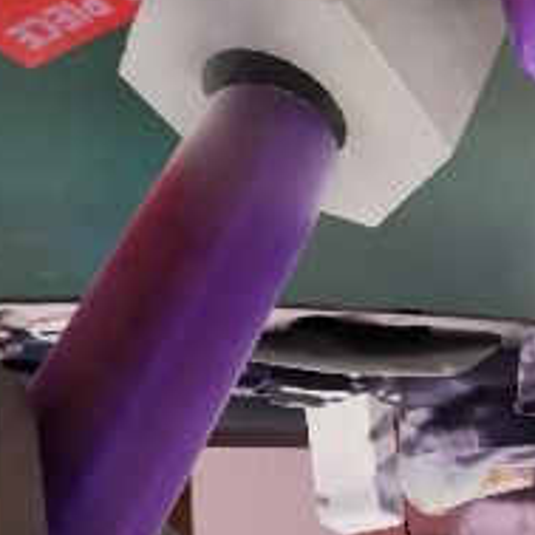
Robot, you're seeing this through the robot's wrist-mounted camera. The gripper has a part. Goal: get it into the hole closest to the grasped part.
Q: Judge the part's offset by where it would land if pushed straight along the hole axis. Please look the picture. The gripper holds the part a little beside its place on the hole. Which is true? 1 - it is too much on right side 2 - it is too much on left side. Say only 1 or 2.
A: 1
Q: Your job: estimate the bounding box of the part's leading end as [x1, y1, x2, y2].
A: [203, 79, 341, 194]
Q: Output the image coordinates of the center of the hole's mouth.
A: (273, 106)
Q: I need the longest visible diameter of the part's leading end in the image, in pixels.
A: 150 px
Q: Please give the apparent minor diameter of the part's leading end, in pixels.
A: 102 px
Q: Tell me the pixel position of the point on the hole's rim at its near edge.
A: (296, 65)
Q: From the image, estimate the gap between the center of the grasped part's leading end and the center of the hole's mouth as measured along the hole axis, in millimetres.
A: 3.1 mm
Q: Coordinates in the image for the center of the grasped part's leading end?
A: (271, 138)
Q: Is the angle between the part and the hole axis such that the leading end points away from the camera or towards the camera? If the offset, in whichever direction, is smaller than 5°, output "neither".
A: away
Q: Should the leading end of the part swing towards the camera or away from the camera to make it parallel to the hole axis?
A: towards
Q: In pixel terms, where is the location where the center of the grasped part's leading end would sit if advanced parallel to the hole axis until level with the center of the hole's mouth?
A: (281, 121)
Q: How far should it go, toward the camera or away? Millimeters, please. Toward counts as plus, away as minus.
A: +1.8 mm
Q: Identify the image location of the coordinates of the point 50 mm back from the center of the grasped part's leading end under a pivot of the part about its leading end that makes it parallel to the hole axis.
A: (71, 482)
